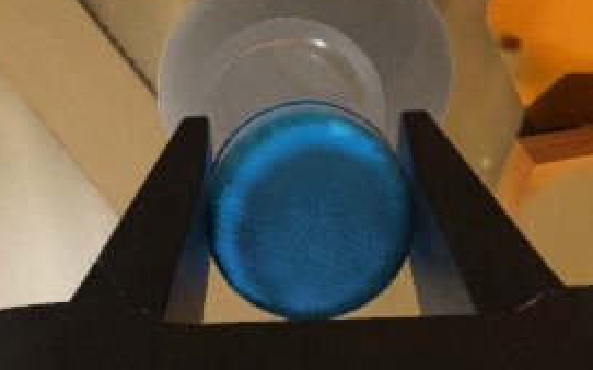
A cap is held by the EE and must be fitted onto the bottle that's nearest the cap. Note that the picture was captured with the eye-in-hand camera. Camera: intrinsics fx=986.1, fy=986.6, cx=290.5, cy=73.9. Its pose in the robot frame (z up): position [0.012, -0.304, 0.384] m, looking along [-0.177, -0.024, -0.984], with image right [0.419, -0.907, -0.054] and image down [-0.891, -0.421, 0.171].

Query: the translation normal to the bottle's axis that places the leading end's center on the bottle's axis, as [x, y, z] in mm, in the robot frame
[8.2, 8.8, 0.0]

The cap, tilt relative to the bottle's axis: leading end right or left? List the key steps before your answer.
Leading end at (306, 197)
10 mm back along its center line: (309, 210)
If it were straight, that would be at (303, 217)
The difference has a component of 6.0 px right
At about 6.62 px/mm, that's 6.0 / 6.62 = 0.9 mm
Its rear end leans asin(0.9 / 10) = 5° that way, so its leading end points left
Final answer: Left

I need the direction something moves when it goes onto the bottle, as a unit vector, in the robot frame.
[0.00, 0.00, -1.00]

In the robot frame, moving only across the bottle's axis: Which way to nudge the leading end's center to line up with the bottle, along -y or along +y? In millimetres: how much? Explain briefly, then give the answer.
Move right ≈ -4.6 mm, along [0.42, -0.91, 0.00]
Move toward the bottom of the picture ≈ -11.1 mm, along [-0.91, -0.42, 0.00]
y: -4.6 × -0.91 + -11.1 × -0.42 = 8.8 mm
Final answer: 8.8 mm +y

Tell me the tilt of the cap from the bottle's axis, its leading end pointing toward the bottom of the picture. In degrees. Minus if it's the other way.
6

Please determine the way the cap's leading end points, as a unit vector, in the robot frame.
[-0.13, 0.04, -0.99]

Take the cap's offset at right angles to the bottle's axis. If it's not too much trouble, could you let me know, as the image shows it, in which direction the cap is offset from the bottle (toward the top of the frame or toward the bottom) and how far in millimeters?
Toward the bottom of the frame, 11.1 mm

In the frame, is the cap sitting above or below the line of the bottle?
Below

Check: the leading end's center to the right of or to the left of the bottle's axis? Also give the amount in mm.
4.6 mm right

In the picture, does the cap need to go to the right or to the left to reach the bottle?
It needs to go to the left.
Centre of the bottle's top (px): (279, 124)
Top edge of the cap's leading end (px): (306, 98)
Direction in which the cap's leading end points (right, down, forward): [-0.04, -0.07, 1.00]

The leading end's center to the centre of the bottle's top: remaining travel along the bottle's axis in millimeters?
Hard to tell from nearly end-on: about 0 to 16 mm. A look from the side would help.
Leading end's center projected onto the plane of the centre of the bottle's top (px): (307, 190)
